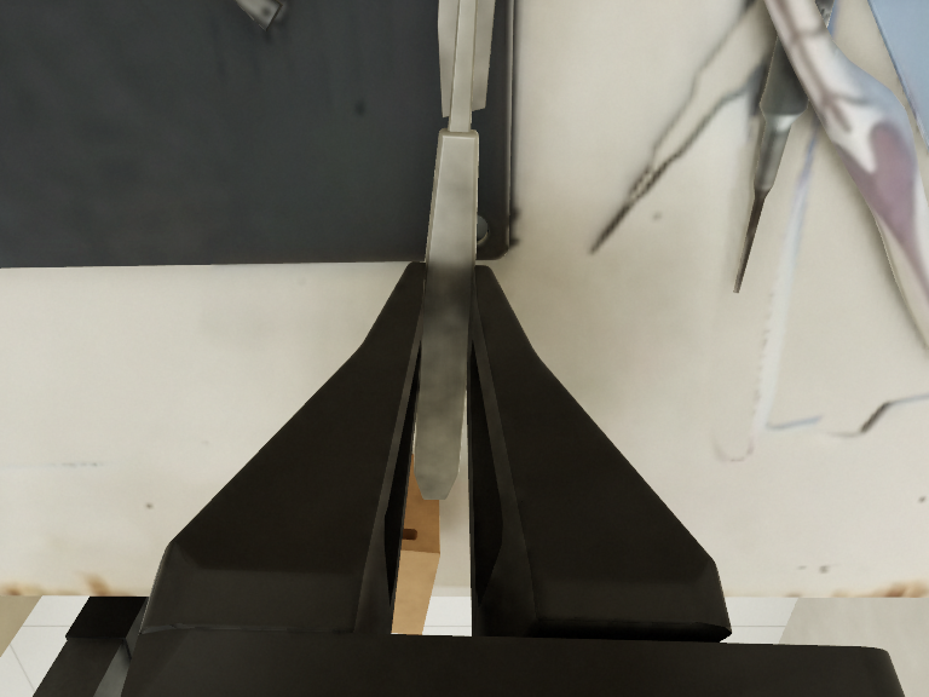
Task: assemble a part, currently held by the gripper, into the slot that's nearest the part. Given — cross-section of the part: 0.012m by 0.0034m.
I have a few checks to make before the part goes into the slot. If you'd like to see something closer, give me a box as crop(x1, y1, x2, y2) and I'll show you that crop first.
crop(300, 330, 560, 590)
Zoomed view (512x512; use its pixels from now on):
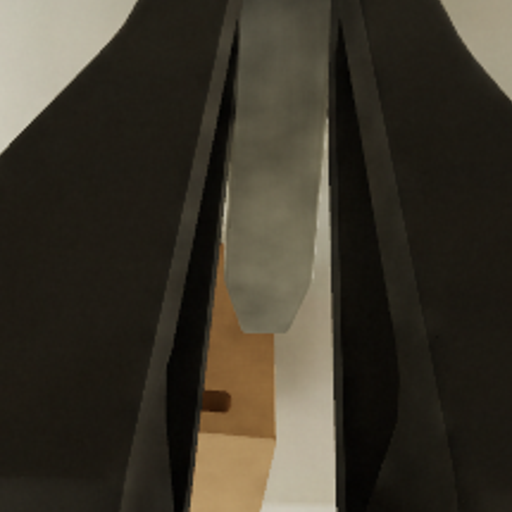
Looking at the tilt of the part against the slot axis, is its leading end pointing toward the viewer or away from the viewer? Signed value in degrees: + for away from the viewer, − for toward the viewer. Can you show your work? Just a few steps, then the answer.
Leading end at (264, 326)
50 mm back along its center line: (282, 48)
If it were straight, that would be at (330, 16)
The difference has a component of 33.3 px toward the viewer
At about 3.99 px/mm, that's 33.3 / 3.99 = 8.3 mm
Its rear end leans asin(8.3 / 50) = 10° that way, so its leading end points away from the viewer
=> 10
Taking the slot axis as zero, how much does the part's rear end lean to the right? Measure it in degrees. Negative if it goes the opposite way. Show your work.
Leading end at (264, 326)
50 mm back along its center line: (282, 48)
If it were straight, that would be at (330, 16)
The difference has a component of 41.3 px to the left
At about 8.5 px/mm, that's 41.3 / 8.5 = 4.9 mm
Its rear end leans asin(4.9 / 50) = 6° that way, so its leading end points to the right
=> -6
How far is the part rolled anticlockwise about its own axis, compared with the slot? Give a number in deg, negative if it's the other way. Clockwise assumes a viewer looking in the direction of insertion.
1
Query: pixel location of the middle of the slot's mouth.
(188, 398)
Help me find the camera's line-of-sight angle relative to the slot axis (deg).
44
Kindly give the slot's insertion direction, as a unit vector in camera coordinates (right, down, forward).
[-0.18, 0.86, 0.47]
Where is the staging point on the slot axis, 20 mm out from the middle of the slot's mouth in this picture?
(206, 294)
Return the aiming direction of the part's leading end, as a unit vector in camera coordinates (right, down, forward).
[-0.07, 0.79, 0.61]
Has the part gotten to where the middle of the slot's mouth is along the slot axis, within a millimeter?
no
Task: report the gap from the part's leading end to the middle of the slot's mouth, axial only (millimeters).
16.0
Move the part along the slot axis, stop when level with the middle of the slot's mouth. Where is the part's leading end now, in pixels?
(247, 408)
